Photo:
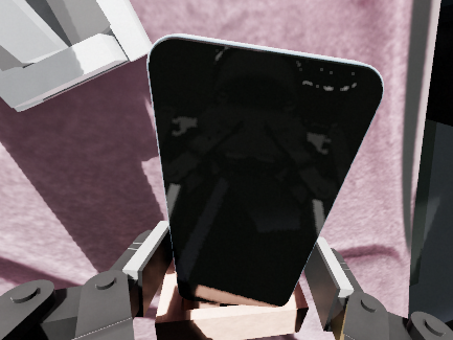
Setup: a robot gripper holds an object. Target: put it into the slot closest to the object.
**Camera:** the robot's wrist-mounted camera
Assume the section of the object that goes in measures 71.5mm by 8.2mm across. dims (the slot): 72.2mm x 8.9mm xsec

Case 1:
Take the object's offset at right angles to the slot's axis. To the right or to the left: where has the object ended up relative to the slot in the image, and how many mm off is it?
To the left, 2.4 mm

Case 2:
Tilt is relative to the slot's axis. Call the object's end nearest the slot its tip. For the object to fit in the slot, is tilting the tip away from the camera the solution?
No

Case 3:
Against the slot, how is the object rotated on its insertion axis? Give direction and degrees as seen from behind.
Clockwise 10°
